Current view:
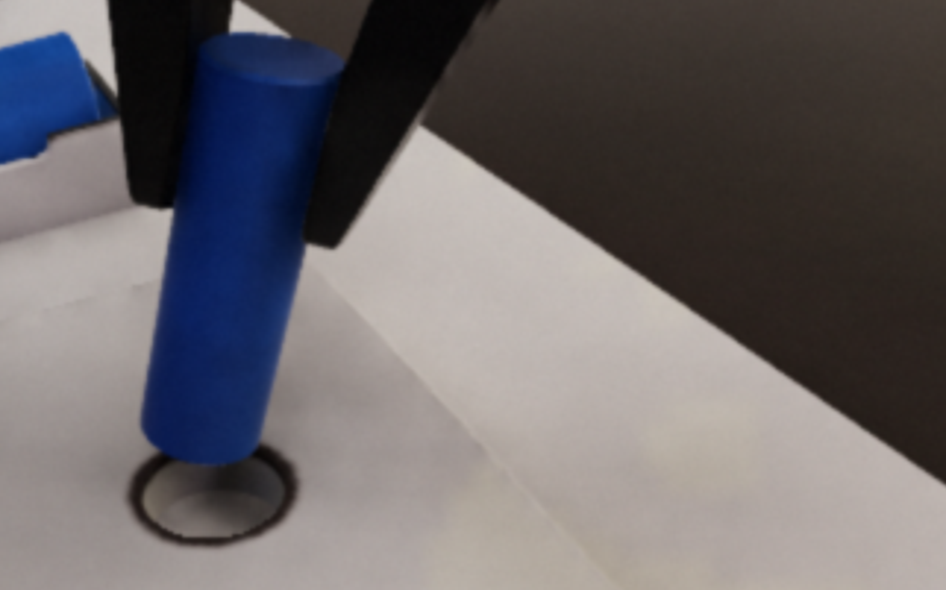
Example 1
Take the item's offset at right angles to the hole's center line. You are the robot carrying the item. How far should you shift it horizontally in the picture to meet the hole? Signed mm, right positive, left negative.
+0.7 mm
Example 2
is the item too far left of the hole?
yes
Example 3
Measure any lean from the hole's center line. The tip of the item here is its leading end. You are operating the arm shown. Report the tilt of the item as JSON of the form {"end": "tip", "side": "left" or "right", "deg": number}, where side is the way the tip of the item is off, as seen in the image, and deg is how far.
{"end": "tip", "side": "left", "deg": 15}
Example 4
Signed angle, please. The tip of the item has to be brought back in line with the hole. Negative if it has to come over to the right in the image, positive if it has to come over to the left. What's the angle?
-15°
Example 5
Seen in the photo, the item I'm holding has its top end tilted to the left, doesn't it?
No
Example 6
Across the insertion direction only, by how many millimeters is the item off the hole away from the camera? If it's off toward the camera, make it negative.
+4.5 mm
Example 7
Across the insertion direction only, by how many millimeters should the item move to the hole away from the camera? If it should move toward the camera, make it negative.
-4.5 mm
